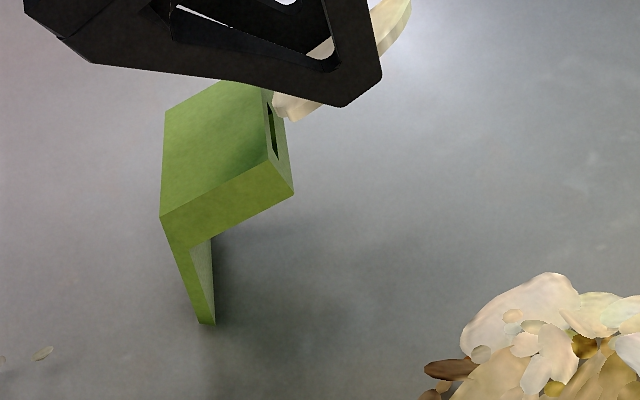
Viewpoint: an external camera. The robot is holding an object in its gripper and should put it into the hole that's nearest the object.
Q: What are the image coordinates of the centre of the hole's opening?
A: [272, 129]
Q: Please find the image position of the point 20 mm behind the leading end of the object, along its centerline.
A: [330, 64]
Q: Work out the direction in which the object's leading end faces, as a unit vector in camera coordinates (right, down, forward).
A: [-0.78, 0.61, 0.17]
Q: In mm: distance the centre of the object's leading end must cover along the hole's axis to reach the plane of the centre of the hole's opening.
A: 2 mm
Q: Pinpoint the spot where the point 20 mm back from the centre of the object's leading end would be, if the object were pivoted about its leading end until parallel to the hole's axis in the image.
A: [337, 76]
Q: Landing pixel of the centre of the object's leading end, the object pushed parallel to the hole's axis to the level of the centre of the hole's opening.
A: [268, 114]
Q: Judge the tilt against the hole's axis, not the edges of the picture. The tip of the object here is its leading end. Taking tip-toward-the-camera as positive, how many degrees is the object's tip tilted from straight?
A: 3.8 degrees
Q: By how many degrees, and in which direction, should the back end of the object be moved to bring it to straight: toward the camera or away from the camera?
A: 3.8°, toward the camera
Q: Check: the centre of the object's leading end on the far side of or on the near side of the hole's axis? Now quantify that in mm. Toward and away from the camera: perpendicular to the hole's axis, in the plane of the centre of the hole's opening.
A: 4 mm to the far side
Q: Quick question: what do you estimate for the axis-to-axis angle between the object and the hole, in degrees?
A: 11.2
